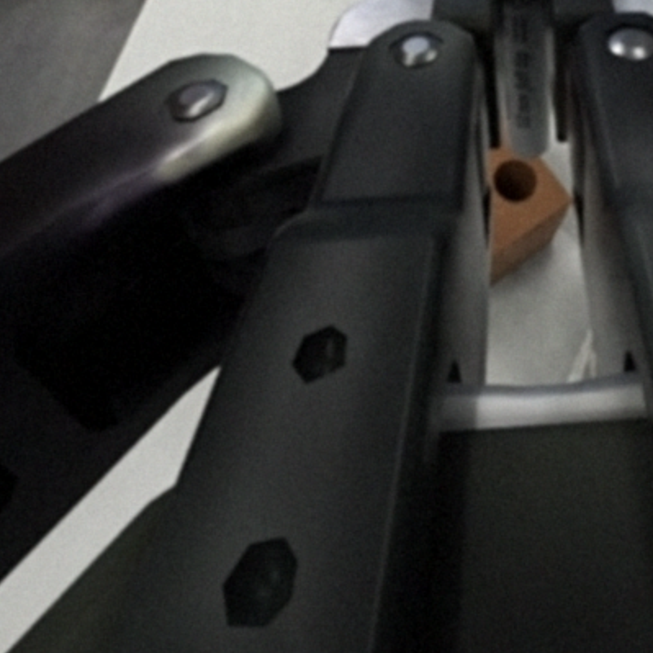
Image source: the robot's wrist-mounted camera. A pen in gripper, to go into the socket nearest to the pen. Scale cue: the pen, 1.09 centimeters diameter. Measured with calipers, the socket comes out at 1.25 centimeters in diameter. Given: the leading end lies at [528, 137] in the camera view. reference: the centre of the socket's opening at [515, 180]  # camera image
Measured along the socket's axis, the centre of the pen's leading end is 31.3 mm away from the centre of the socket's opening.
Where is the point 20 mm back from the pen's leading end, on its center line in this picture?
[526, 91]
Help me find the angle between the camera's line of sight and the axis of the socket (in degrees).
26.5
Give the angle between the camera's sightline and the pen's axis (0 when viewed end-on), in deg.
28.6
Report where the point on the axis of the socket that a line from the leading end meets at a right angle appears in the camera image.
[535, 123]
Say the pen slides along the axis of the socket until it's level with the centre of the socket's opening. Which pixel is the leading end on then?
[508, 193]
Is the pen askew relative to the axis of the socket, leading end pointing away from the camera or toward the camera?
Away
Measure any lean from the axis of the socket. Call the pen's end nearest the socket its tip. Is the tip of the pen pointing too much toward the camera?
No
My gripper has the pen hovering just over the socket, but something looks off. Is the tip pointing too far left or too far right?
Too far right.
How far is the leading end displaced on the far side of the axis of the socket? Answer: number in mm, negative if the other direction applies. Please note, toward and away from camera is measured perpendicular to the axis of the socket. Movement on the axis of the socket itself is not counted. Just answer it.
-4
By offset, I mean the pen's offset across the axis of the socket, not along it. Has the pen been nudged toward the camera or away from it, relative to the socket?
Toward it
